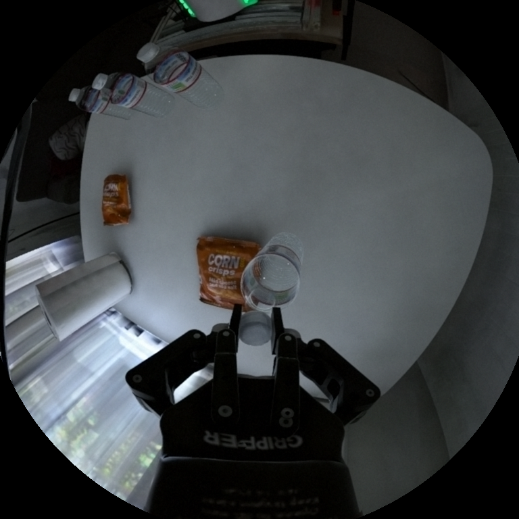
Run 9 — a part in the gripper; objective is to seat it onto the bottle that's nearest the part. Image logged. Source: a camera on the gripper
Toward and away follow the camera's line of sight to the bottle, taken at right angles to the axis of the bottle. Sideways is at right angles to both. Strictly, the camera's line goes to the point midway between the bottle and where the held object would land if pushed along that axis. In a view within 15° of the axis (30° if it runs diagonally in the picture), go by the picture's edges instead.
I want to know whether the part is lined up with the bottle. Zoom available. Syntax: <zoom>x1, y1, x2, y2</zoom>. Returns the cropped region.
<zoom>220, 270, 320, 370</zoom>
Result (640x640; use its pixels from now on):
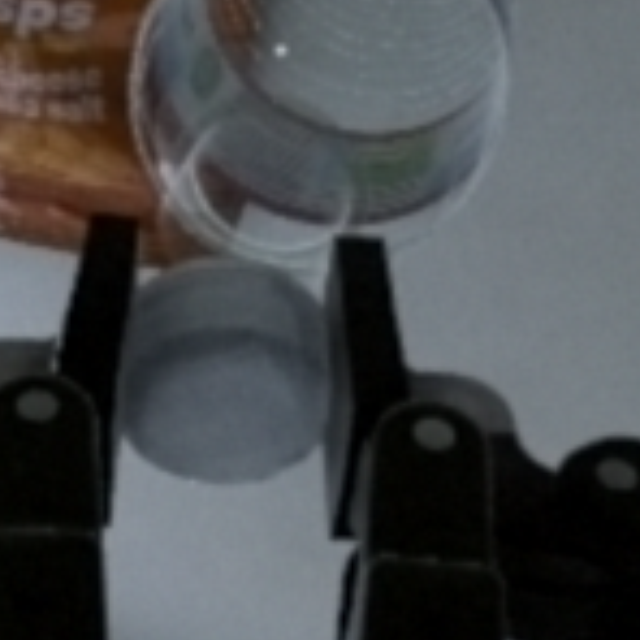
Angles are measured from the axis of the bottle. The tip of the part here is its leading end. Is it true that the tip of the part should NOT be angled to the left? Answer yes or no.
yes
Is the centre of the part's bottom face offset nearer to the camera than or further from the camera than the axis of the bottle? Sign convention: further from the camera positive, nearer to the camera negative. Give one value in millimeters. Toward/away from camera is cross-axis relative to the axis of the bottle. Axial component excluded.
10
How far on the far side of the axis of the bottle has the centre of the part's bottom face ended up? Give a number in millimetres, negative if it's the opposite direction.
10
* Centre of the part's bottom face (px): (223, 342)
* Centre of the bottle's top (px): (267, 189)
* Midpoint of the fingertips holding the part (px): (230, 280)
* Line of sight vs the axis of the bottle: 33°
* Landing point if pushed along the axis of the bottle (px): (265, 250)
